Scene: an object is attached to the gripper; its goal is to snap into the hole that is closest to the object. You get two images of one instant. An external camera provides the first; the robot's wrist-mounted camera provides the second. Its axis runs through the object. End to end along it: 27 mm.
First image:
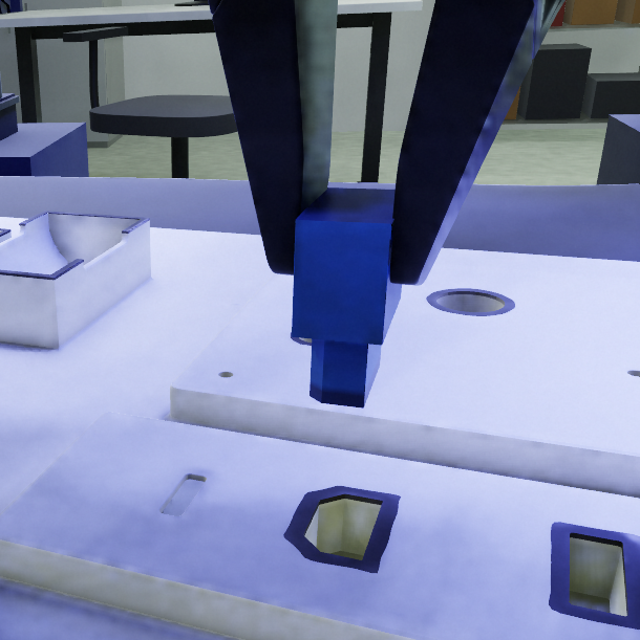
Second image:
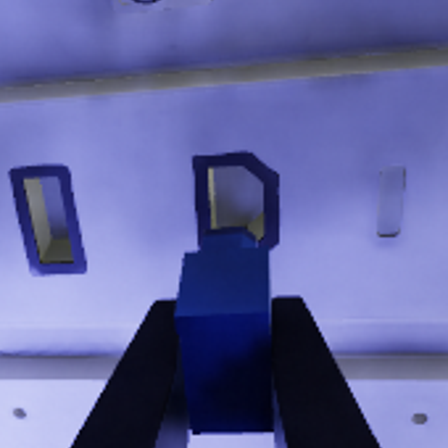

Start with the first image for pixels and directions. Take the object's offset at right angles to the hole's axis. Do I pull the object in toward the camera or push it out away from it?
Push it out away from the camera, 2.7 mm.

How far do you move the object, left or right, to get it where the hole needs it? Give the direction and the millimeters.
1.2 mm right

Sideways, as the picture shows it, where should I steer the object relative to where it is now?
Further right

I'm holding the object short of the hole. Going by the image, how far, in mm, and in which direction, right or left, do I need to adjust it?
1.2 mm, right
